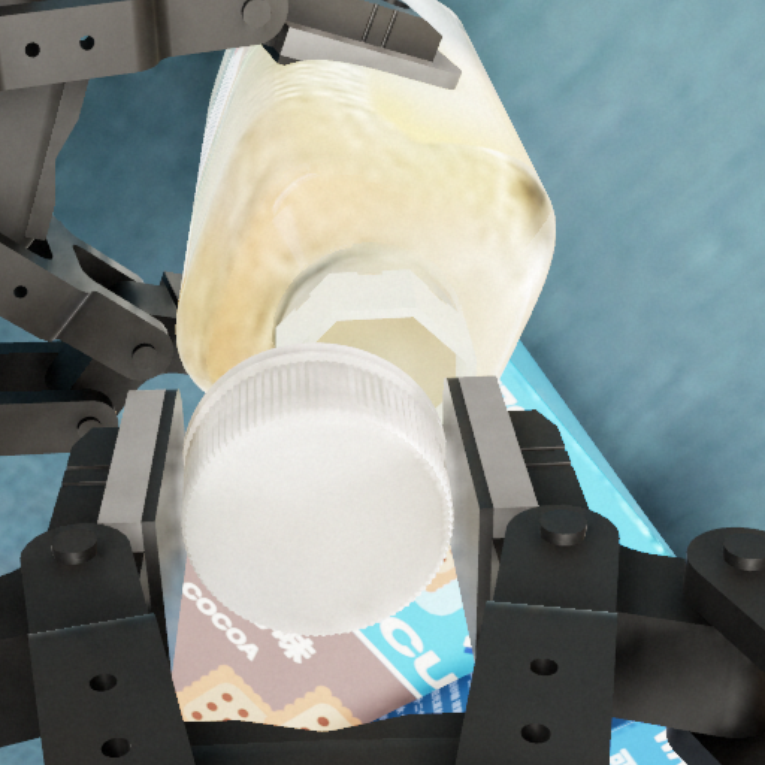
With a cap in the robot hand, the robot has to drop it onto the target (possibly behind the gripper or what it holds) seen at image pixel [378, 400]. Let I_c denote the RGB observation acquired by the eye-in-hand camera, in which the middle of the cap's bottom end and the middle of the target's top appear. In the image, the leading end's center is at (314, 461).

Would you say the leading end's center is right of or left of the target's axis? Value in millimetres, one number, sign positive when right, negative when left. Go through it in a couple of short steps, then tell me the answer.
Leading end at (314, 461), target at (378, 400)
Gap along the axis ≈ 14.2 mm
Pushed straight on, it lands at (311, 414)
Its miss has a component of 67.9 px left
Scale that way ≈ 6.77 px/mm
Offset = 67.9 / 6.77 = 10.0 mm
Answer: -10.0
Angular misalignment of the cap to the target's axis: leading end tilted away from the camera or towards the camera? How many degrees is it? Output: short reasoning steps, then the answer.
Leading end at (314, 461)
10 mm back along its center line: (316, 499)
If it were straight, that would be at (316, 498)
The difference has a component of 0.9 px away from the camera
At about 6.42 px/mm, that's 0.9 / 6.42 = 0.1 mm
Its tail end leans asin(0.1 / 10) = 1° that way, so its leading end points towards the camera
Answer: Towards, 1°
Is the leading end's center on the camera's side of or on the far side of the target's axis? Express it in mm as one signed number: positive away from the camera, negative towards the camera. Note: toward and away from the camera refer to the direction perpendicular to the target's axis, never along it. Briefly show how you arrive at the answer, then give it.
Leading end at (314, 461), target at (378, 400)
Gap along the axis ≈ 14.2 mm
Pushed straight on, it lands at (311, 414)
Its miss has a component of 6.4 px away from the camera
Scale that way ≈ 6.01 px/mm
Offset = 6.4 / 6.01 = 1.1 mm
Answer: 1.1
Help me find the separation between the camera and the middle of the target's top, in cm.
20.8 cm
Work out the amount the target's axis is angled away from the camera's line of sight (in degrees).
27°
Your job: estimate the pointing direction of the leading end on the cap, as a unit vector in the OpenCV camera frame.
[0.00, -0.52, 0.85]
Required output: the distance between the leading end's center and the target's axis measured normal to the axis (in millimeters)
10.1 mm
